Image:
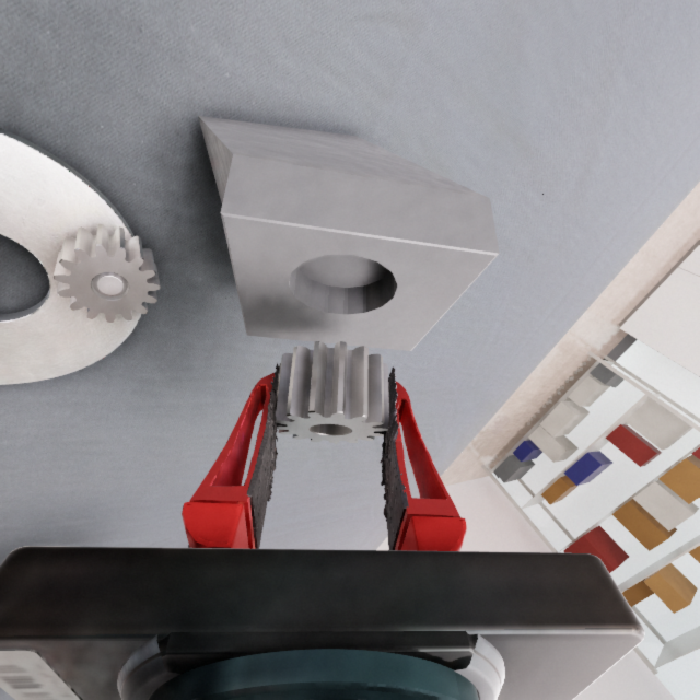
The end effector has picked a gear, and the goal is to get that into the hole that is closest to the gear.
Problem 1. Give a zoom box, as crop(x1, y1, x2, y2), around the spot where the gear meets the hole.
crop(220, 190, 490, 460)
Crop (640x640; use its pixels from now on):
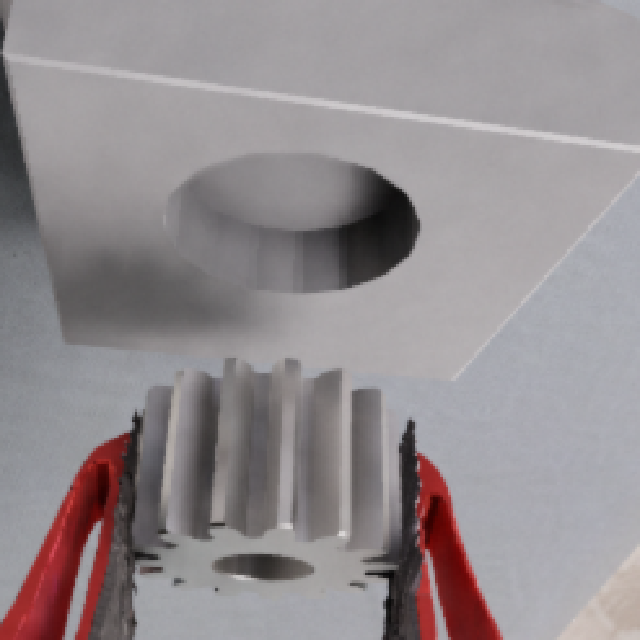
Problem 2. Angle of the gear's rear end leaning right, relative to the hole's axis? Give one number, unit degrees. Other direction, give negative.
0
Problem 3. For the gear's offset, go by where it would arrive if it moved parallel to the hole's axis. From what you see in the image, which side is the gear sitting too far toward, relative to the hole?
The left
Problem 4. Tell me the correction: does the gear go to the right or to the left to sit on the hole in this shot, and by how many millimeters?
To the right, 2 millimeters
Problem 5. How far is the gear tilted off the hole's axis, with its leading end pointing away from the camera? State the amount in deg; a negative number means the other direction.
5
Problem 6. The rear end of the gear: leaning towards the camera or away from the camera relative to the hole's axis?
Towards
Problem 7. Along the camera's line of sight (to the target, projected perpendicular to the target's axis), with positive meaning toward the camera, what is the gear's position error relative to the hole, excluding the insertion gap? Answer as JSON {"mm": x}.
{"mm": -3}
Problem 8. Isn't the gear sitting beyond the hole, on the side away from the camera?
Yes
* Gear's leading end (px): [270, 417]
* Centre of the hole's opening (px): [291, 232]
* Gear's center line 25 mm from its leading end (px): [262, 565]
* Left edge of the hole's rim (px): [163, 226]
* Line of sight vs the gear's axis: 65°
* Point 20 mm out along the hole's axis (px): [287, 332]
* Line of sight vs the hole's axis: 57°
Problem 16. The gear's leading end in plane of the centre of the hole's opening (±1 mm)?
No
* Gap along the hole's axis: 35 mm
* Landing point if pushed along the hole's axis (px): [278, 239]
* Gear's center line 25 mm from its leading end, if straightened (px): [263, 568]
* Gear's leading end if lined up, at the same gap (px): [284, 412]
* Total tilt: 5°
